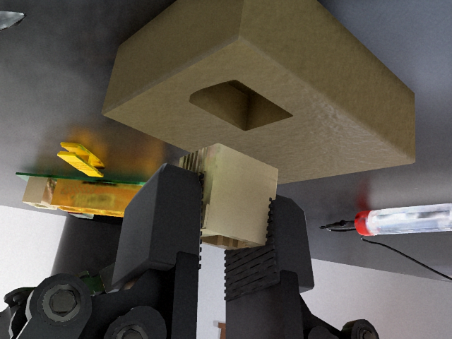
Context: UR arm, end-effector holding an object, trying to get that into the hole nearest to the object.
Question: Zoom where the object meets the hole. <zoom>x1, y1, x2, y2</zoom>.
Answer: <zoom>120, 0, 390, 270</zoom>
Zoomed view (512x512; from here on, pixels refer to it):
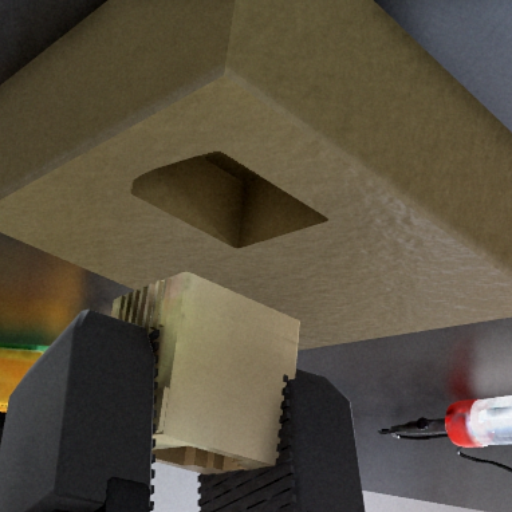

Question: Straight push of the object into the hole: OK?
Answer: No. Turn the object 3.4° clockwise, as seen from its back end. Then guide it straight in.

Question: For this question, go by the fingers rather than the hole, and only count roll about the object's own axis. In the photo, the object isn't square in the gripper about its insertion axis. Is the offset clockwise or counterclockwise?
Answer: Clockwise

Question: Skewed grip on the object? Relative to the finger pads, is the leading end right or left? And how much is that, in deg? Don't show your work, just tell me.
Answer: 0.3° right
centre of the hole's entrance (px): (224, 203)
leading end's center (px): (204, 310)
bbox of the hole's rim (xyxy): [129, 154, 328, 246]
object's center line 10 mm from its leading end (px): (192, 400)
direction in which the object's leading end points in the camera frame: [0.12, -0.93, 0.34]
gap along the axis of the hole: 12.9 mm
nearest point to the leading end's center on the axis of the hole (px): (208, 310)
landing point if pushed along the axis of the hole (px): (220, 203)
